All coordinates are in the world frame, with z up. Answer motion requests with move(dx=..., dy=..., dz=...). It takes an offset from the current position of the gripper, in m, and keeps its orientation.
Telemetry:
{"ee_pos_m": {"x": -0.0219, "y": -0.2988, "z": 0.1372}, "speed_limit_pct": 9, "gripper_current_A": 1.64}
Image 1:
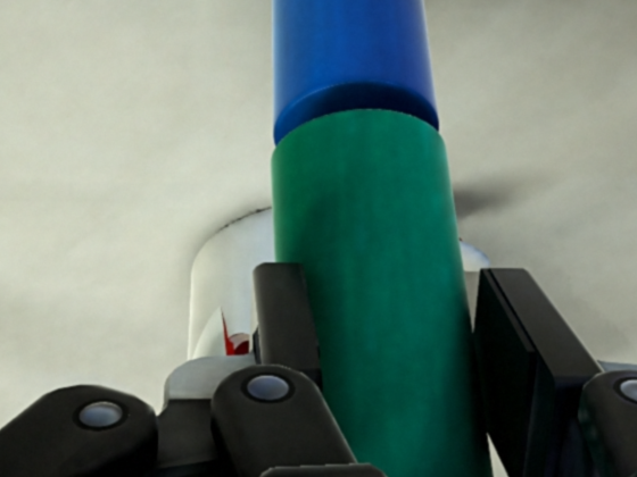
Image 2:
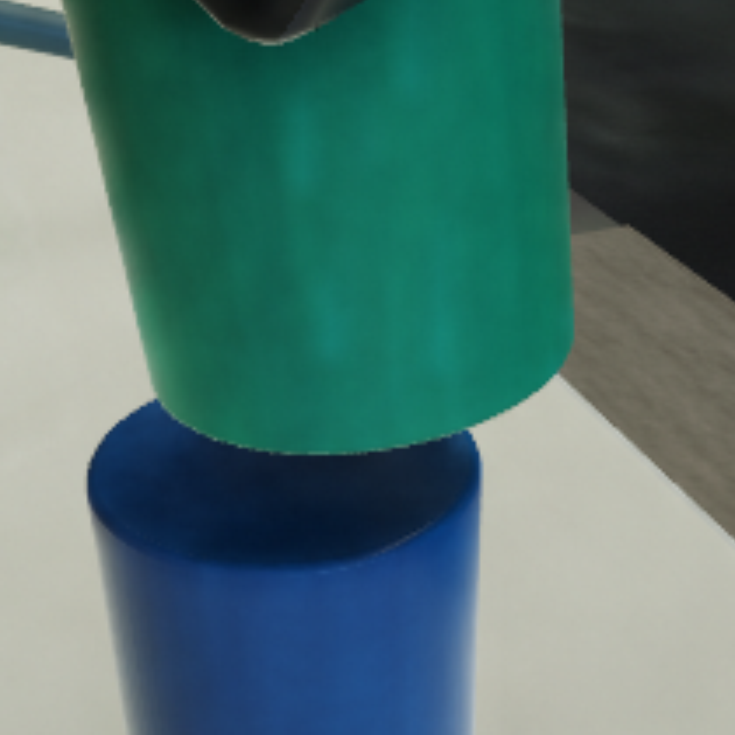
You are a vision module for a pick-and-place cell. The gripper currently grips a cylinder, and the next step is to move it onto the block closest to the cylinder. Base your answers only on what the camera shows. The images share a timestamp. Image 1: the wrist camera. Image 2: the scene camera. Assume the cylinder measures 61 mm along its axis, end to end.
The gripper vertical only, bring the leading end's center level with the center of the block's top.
move(dx=0.0000, dy=0.0000, dz=-0.0098)
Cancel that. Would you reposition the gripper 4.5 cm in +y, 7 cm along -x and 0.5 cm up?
move(dx=-0.0700, dy=0.0450, dz=0.0050)
